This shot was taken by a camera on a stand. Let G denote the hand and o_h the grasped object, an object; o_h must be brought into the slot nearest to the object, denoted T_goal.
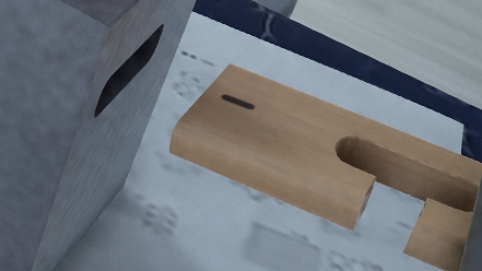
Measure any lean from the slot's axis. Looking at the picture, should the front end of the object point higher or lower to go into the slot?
higher
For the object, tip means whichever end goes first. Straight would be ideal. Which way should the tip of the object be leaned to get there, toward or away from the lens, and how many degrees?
Toward the lens, 8°
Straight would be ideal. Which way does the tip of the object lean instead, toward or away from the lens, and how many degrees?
Away from the lens, 8°
